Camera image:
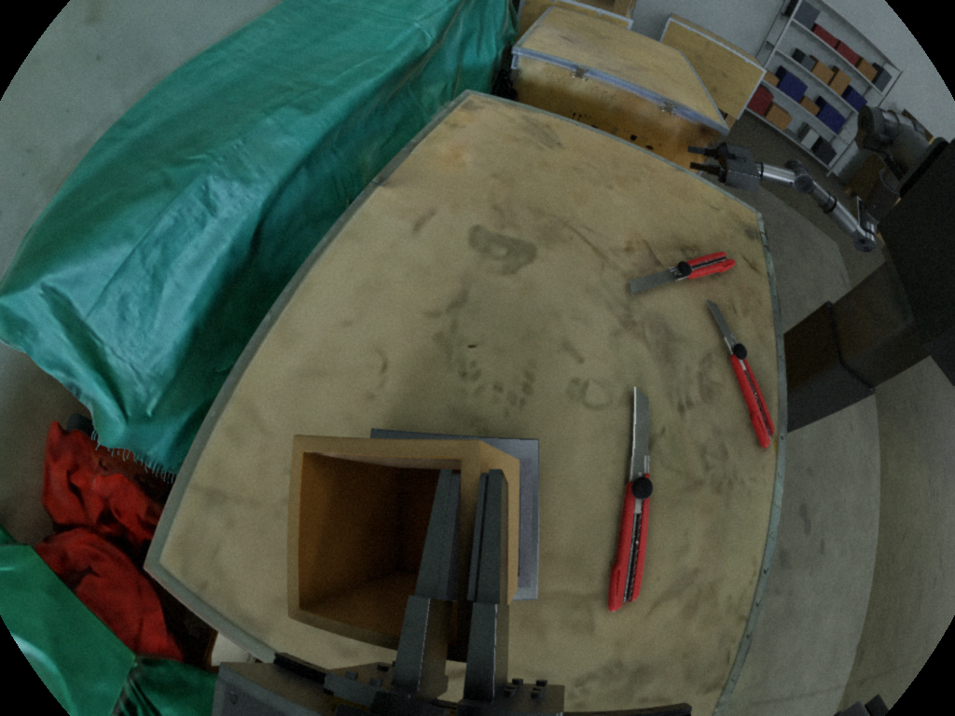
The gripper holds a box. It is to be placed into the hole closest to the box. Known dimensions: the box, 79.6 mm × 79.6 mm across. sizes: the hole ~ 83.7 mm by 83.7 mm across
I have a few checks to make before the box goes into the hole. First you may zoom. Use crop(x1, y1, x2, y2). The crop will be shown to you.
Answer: crop(280, 390, 570, 680)
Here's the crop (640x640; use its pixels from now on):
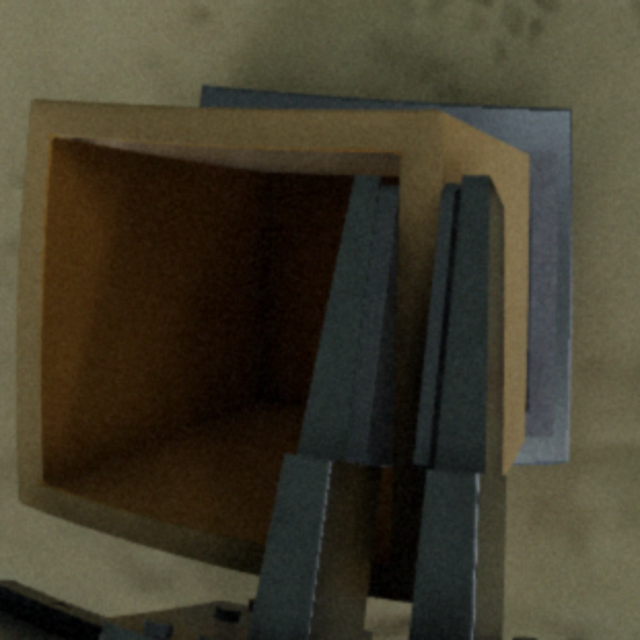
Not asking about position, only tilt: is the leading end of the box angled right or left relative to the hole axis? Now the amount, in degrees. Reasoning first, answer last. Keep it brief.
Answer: Leading end at (382, 295)
50 mm back along its center line: (312, 315)
If it were straight, that would be at (391, 298)
The difference has a component of 79.0 px left
At about 4.67 px/mm, that's 79.0 / 4.67 = 16.9 mm
Its rear end leans asin(16.9 / 50) = 20° that way, so its leading end points right
=> right, 20°
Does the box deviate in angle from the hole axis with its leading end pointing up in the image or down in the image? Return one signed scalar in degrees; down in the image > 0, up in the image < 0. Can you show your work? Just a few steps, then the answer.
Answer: Leading end at (382, 295)
50 mm back along its center line: (312, 315)
If it were straight, that would be at (391, 298)
The difference has a component of 20.0 px down in the image
At about 4.52 px/mm, that's 20.0 / 4.52 = 4.4 mm
Its rear end leans asin(4.4 / 50) = 5° that way, so its leading end points up in the image
=> -5
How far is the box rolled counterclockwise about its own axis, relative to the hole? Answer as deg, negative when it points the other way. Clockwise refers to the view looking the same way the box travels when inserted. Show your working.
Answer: Across its leading end, its midline runs from (379, 433) to (386, 153)
Matched to the hole, that would run from (378, 433) to (386, 153)
So it's rolled about 0°
=> 0
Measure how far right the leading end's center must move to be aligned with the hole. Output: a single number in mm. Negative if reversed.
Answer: 10.9
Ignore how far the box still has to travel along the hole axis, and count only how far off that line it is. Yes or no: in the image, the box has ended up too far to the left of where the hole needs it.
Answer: Yes
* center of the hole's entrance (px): (408, 291)
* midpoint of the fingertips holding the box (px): (431, 198)
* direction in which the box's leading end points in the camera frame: [0.24, 0.33, 0.91]
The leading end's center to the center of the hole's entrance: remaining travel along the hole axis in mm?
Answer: Hard to tell when looking along the axis: about 43 to 73 mm. A side view would settle it.
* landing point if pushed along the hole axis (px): (375, 294)
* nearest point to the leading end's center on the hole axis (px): (422, 292)
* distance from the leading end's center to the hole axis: 10.9 mm
